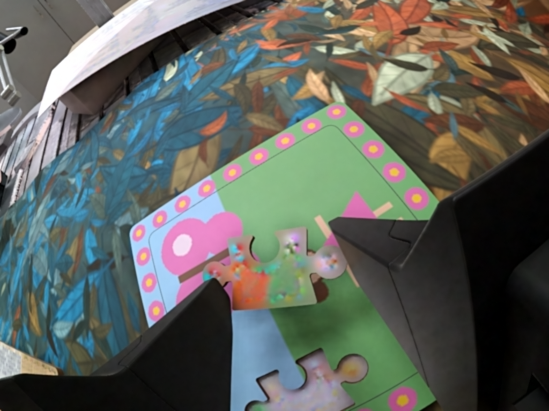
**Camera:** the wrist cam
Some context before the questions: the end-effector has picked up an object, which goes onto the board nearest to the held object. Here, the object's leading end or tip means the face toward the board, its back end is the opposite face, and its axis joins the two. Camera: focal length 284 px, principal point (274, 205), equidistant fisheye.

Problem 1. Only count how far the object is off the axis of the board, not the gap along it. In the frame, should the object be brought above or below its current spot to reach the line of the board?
Above
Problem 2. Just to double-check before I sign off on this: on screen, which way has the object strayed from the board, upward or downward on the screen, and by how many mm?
Downward, 1.0 mm
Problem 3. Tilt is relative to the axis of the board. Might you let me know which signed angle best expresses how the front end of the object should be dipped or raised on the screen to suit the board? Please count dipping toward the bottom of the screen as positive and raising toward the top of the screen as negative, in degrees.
+9°
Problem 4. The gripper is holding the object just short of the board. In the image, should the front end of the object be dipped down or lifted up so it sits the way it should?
down
